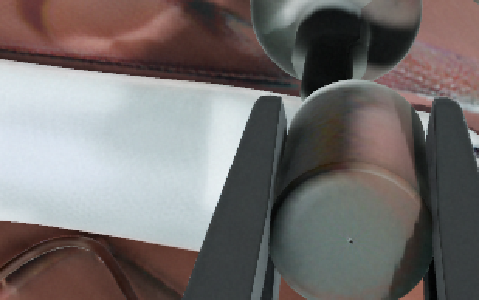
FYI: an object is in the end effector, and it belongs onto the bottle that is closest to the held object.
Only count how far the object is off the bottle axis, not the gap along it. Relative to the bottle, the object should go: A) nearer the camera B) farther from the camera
B

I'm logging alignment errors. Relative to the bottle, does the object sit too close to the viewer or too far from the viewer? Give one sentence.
It sits too close to the viewer.

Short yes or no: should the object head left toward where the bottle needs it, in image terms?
Yes

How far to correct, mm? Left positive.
5.6 mm

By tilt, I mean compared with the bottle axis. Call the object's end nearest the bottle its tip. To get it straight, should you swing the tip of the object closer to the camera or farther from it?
closer

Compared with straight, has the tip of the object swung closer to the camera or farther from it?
farther
